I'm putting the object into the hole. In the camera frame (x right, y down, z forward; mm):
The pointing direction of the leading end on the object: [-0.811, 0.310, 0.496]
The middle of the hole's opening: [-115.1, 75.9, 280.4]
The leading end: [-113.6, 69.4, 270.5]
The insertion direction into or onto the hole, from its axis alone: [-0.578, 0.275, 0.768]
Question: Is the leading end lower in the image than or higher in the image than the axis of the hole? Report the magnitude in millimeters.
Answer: higher, 2.8 mm
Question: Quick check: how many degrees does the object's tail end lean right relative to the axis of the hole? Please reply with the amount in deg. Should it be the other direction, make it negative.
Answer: +19
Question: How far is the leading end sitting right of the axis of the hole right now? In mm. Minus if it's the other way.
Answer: -5.5
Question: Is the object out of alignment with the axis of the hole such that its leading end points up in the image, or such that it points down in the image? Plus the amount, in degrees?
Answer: down, 7°
